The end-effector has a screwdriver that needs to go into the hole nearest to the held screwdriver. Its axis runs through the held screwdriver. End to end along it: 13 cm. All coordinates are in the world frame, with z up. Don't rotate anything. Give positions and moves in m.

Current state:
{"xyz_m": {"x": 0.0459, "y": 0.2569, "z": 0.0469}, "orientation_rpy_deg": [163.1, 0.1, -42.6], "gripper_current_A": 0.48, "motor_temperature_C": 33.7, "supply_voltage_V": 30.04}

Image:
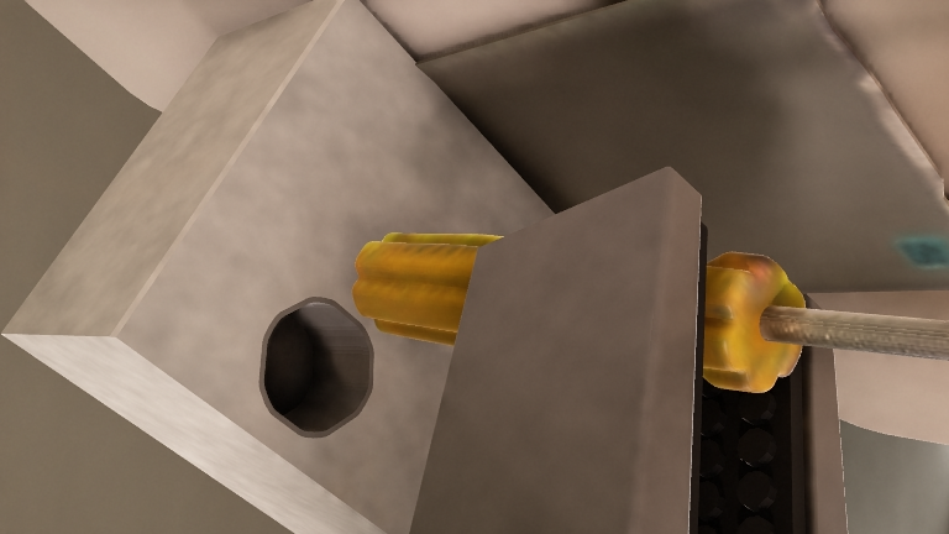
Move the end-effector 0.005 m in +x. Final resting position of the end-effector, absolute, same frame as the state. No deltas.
{"x": 0.0509, "y": 0.2569, "z": 0.0469}
